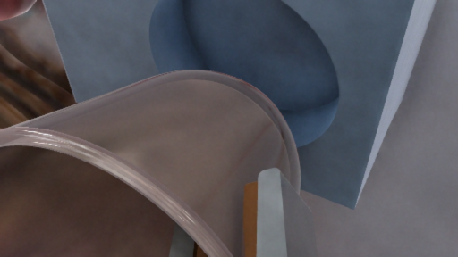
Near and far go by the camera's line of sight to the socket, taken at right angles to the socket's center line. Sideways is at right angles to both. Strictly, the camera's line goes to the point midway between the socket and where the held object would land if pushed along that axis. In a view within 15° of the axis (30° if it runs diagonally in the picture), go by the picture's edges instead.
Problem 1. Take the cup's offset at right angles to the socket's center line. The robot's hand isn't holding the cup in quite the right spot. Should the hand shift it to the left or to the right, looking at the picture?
It should shift it to the left.

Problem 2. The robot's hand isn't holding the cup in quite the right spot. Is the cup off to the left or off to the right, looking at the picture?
It's off to the right.

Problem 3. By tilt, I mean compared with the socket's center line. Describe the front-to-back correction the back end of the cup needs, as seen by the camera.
Leaning away from the camera

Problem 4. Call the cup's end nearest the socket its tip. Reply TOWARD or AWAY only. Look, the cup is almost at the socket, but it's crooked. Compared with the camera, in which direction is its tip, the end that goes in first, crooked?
AWAY

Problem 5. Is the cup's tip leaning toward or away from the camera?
It's leaning away from the camera.

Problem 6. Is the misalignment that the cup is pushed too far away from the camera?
Yes

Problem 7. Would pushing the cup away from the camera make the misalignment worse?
Yes

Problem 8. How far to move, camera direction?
16 mm toward the camera.
